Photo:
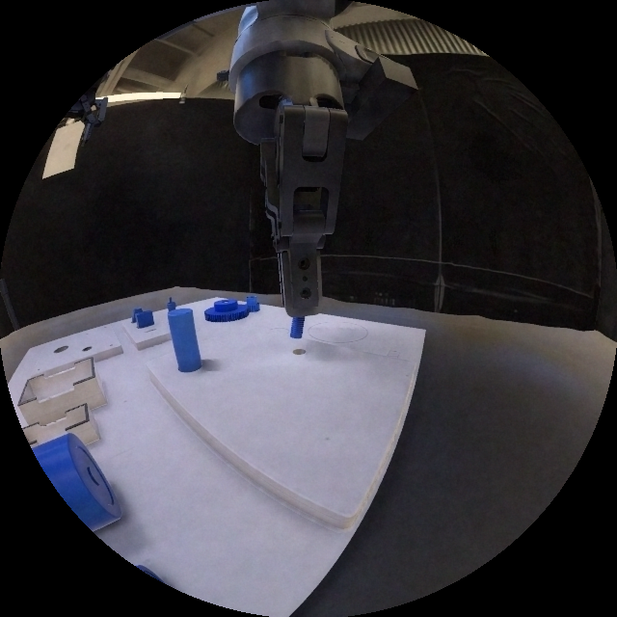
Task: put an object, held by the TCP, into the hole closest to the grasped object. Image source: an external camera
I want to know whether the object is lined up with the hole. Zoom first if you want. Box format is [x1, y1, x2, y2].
[230, 310, 330, 410]
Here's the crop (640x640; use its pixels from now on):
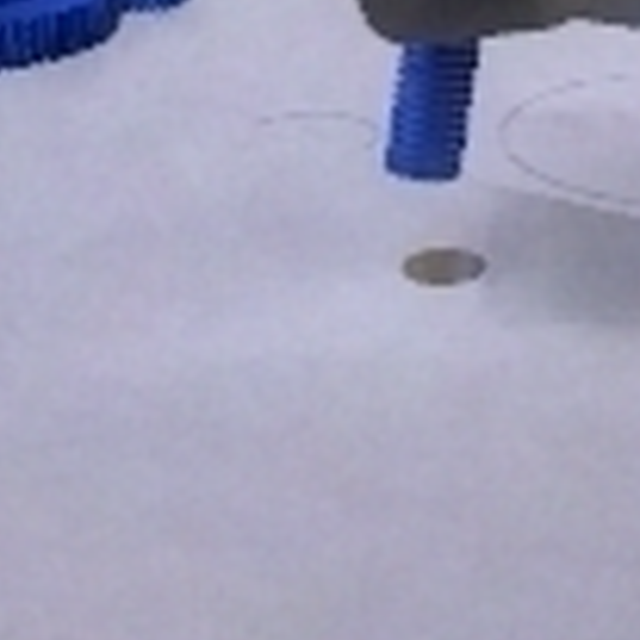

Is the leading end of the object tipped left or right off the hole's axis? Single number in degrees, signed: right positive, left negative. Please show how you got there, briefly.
Leading end at (421, 170)
10 mm back along its center line: (436, 76)
If it were straight, that would be at (418, 77)
The difference has a component of 17.4 px right
At about 10.0 px/mm, that's 17.4 / 10.0 = 1.7 mm
Its top leans asin(1.7 / 10) = 10° that way, so its leading end points left
Final answer: -10
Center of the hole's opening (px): (444, 265)
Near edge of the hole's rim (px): (445, 284)
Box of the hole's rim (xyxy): [401, 247, 486, 284]
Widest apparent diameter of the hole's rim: 85 px
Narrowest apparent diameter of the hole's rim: 36 px
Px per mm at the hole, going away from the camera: 4.1
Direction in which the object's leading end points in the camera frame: [-0.16, 0.98, 0.15]

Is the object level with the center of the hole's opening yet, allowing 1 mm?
No
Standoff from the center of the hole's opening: 11.1 mm
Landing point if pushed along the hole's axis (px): (424, 268)
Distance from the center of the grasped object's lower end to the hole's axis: 2.1 mm
